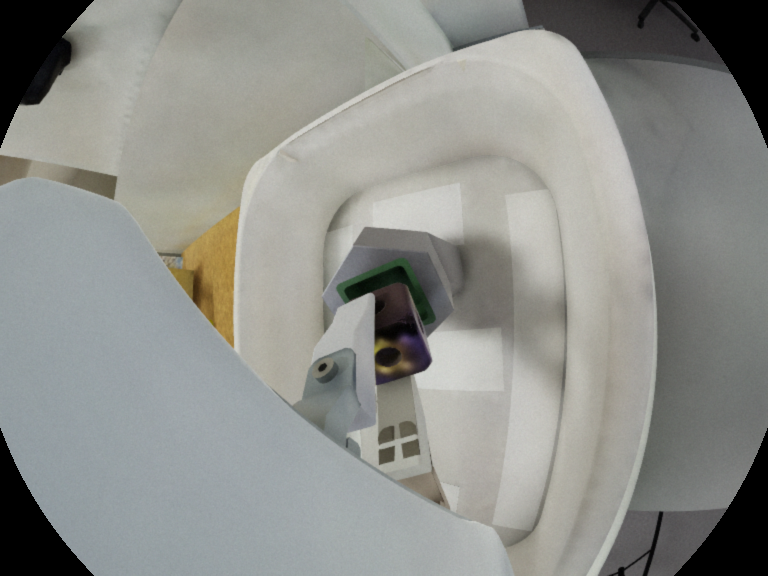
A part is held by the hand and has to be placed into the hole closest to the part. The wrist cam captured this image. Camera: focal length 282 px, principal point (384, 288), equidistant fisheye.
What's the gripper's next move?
Swing the part's tail end 9 degrees left, pivoting on its leading end. Roll it 5 degrees counterclockwise, as seen from its tail end. Then push it straight in.

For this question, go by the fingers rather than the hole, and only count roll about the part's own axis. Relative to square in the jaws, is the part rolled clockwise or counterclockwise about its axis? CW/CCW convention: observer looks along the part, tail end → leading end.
Clockwise

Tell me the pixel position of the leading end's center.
(385, 314)

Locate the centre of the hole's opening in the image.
(386, 303)

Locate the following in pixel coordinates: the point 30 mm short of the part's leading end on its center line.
(388, 351)

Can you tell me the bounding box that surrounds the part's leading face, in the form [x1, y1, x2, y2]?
[344, 278, 423, 345]

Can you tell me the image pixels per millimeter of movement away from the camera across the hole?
1.5

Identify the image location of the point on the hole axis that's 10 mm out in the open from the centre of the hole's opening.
(384, 313)

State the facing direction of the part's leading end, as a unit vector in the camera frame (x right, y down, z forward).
[-0.04, -0.49, 0.87]

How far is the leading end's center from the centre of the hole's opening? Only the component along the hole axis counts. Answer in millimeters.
10 mm
